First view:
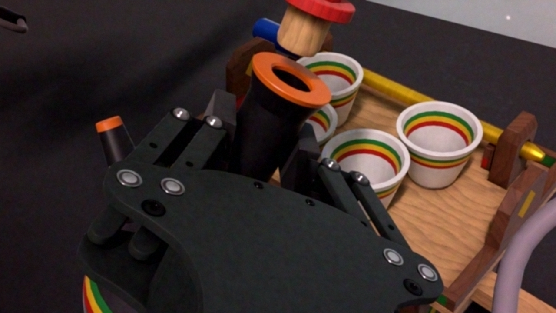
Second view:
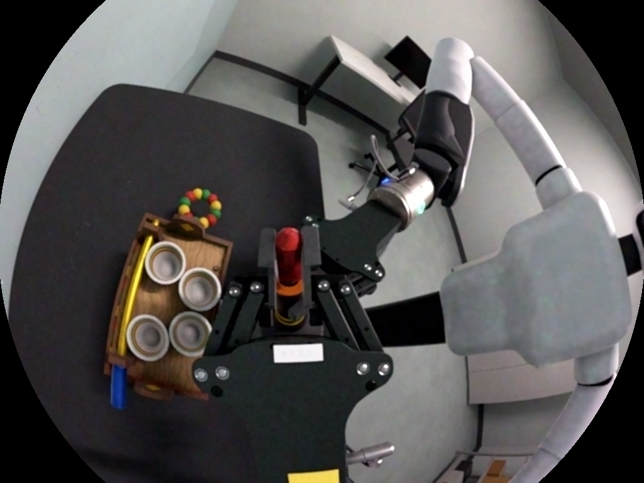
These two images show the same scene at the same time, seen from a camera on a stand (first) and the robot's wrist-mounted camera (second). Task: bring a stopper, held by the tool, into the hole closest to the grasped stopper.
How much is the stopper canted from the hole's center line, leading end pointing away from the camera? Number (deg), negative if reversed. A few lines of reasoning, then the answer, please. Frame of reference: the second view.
Leading end at (289, 274)
30 mm back along its center line: (289, 249)
If it were straight, that would be at (288, 244)
The difference has a component of 5.0 px toward the camera
At about 1.46 px/mm, that's 5.0 / 1.46 = 3.4 mm
Its tail end leans asin(3.4 / 30) = 7° that way, so its leading end points away from the camera
So: 7
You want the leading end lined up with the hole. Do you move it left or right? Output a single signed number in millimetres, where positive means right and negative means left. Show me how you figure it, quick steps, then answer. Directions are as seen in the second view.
Leading end at (289, 274), hole at (288, 277)
Gap along the axis ≈ 8.3 mm
Pushed straight in, it lands at (289, 281)
Its miss has a component of 1.1 px right
Scale that way ≈ 1.49 px/mm
Offset = 1.1 / 1.49 = 0.7 mm
So: -0.7
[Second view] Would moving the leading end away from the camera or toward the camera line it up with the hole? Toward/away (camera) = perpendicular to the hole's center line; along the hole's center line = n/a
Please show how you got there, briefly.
The second view: leading end at (289, 274), hole at (288, 277)
The first view: leading end at (295, 48), hole at (293, 77)
Let g be the gap along the axis, d the offset away from the second view's camera, and s the offset to the right in the second view
s ≈ 0.7 mm
In the second view it looks 1.4 mm out along the axis: 0.54 g + 0.84 d = 1.4
In the first view it looks 8.0 mm out along the axis: 0.93 g - 0.14 d - 0.33 s = 8.0
Solving: g = 8.3 mm, d = -3.7 mm
So: away
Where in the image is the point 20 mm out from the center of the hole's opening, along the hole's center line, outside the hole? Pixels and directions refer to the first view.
(324, 22)
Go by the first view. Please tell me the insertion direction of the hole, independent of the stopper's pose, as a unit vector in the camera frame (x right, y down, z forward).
[-0.45, 0.76, 0.47]
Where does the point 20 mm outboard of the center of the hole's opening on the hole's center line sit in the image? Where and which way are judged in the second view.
(287, 259)
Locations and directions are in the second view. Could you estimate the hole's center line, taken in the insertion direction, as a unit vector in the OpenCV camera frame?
[-0.10, 0.66, 0.74]
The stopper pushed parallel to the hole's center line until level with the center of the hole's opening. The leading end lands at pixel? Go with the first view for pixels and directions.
(283, 70)
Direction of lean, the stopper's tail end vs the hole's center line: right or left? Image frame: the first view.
left
